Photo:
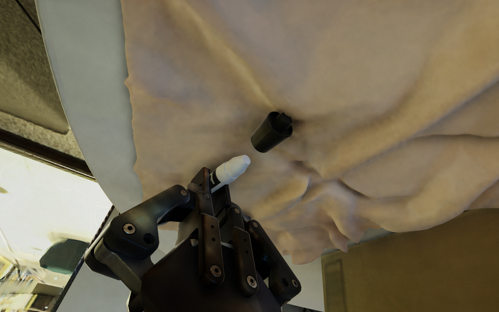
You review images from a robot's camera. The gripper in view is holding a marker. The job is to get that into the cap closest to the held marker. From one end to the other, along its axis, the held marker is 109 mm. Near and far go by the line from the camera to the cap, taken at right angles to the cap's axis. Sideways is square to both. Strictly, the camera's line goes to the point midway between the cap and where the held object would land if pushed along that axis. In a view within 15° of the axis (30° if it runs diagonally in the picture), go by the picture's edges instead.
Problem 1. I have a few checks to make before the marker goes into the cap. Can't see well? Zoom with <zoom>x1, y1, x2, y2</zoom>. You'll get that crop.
<zoom>200, 100, 300, 200</zoom>
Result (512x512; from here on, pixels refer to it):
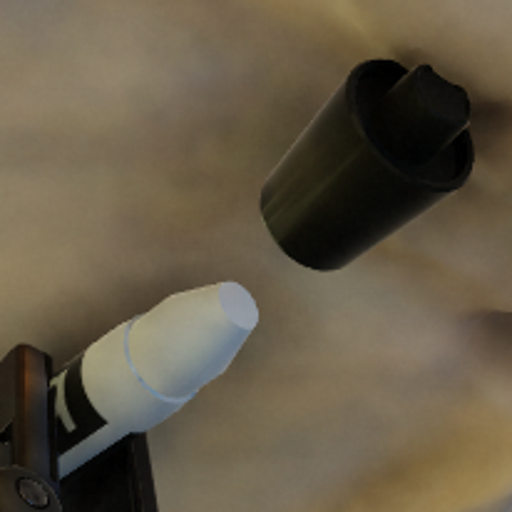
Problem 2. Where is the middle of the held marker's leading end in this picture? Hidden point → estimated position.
[238, 304]
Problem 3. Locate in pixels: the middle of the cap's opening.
[307, 221]
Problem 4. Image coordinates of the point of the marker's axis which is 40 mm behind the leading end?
[82, 414]
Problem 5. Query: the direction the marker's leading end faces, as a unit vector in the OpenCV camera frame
[0.67, -0.47, -0.57]
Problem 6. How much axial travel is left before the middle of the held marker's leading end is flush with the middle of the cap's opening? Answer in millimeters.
23.2 mm
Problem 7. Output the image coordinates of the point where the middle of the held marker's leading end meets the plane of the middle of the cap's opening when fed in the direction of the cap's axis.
[326, 224]
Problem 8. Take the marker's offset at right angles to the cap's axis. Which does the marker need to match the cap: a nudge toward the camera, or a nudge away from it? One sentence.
It needs a nudge toward the camera.
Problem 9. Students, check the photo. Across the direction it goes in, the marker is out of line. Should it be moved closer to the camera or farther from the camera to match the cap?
Closer
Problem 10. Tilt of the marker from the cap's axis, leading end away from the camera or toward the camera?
away
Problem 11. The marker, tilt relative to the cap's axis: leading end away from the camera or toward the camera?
away
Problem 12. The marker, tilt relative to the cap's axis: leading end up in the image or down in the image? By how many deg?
down, 6 deg
